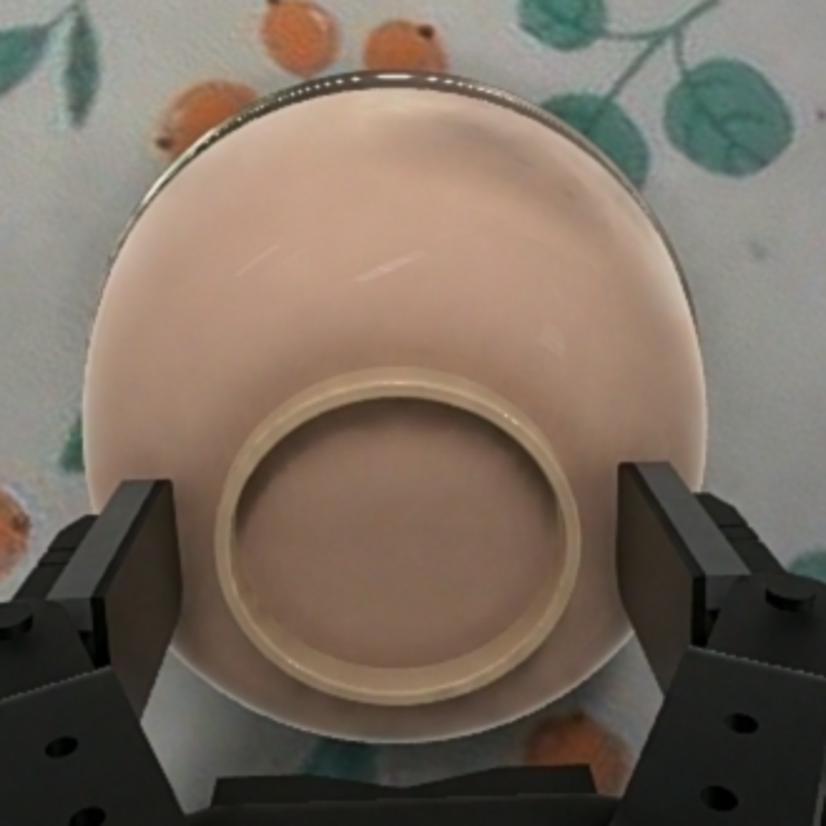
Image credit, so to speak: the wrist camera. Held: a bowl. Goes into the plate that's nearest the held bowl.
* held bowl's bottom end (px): [393, 388]
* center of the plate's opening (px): [393, 365]
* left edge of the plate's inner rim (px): [100, 365]
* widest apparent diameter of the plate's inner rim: 587 px
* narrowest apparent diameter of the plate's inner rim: 579 px
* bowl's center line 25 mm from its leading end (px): [394, 445]
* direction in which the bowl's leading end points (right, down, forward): [0.00, -0.28, 0.96]

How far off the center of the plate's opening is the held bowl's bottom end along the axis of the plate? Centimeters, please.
Hard to tell from nearly end-on: about 1.90 to 4.30 cm. A side view would help.
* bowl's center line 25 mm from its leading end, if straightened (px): [393, 384]
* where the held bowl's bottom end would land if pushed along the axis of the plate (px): [393, 392]

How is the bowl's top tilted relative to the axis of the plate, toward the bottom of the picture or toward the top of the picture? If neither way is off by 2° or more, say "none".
down

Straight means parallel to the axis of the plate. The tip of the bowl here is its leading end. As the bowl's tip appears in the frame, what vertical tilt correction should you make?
Tip tilted down

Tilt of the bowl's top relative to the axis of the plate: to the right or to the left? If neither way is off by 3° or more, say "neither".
neither

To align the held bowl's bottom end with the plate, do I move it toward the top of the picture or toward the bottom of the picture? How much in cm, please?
0.60 cm up
